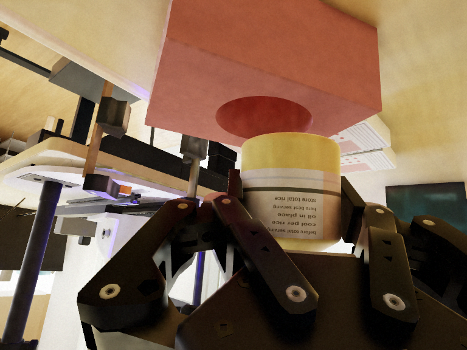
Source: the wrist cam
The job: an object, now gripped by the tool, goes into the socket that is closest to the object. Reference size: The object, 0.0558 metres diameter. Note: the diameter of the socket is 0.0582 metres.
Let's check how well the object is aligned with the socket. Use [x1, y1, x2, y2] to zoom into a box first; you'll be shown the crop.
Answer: [180, 40, 450, 310]
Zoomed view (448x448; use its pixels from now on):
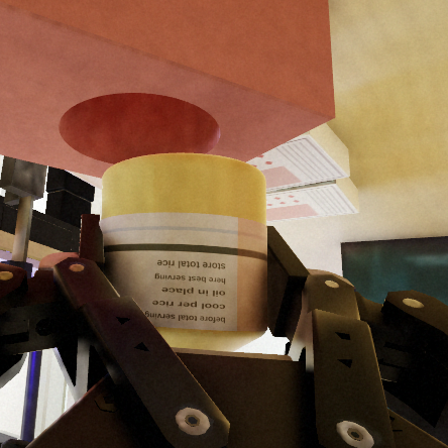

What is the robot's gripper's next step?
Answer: Swing the object's tail end 7 degrees nearer to the camera, pivoting on its leading end. Shift the object 16 mm to the left and 3 mm further from the camera. Then guide it straight in.
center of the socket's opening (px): (138, 135)
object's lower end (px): (181, 173)
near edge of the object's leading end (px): (187, 149)
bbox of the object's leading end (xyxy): [105, 149, 261, 190]
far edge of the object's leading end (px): (177, 191)
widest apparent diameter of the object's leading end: 156 px
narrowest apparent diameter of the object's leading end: 41 px
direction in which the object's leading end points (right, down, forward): [0.06, -0.99, 0.15]
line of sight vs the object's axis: 75 degrees
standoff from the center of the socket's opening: 15 mm
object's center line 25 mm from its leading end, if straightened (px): (179, 243)
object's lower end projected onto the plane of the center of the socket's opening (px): (183, 133)
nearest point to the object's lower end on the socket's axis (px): (135, 174)
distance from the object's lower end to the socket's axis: 16 mm
